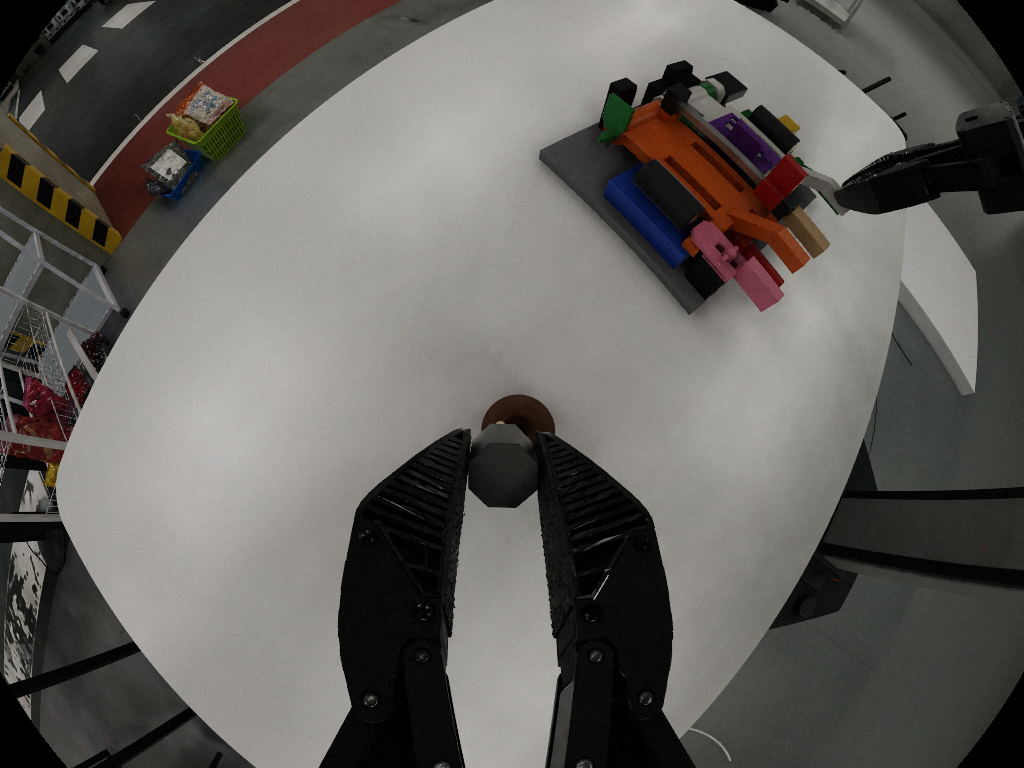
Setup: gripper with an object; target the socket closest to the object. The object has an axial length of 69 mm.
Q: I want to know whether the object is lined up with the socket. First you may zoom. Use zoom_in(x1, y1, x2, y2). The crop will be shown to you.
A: zoom_in(440, 350, 550, 460)
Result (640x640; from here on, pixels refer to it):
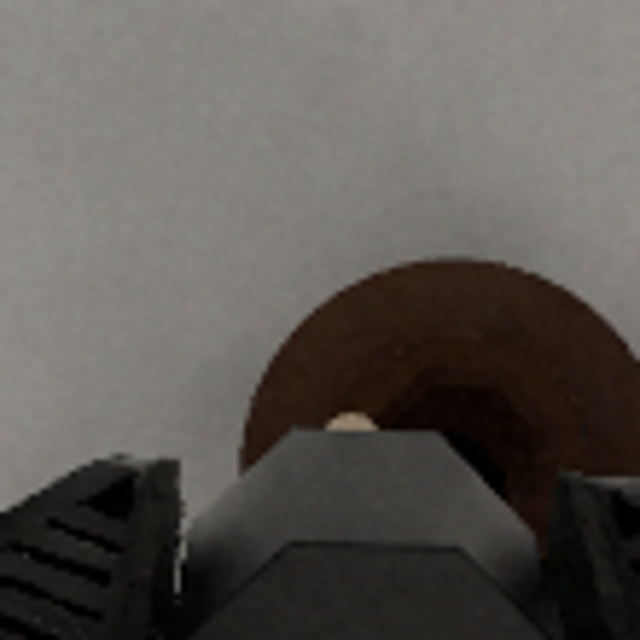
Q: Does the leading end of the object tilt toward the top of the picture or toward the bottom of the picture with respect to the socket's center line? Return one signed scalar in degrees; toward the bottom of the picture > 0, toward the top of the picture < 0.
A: -19
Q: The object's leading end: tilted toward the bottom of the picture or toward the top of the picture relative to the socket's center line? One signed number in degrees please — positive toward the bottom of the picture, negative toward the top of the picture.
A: -19
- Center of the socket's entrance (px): (464, 458)
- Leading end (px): (351, 435)
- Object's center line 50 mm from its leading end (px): (361, 625)
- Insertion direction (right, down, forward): [-0.03, 0.19, 0.98]
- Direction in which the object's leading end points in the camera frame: [-0.04, -0.14, 0.99]
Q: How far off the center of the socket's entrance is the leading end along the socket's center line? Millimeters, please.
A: Can't tell exactly when looking along the axis: roughly 1 to 22 mm. A side view would help.
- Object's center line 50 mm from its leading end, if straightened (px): (353, 360)
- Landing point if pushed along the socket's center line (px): (350, 445)
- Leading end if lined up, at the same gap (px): (469, 449)
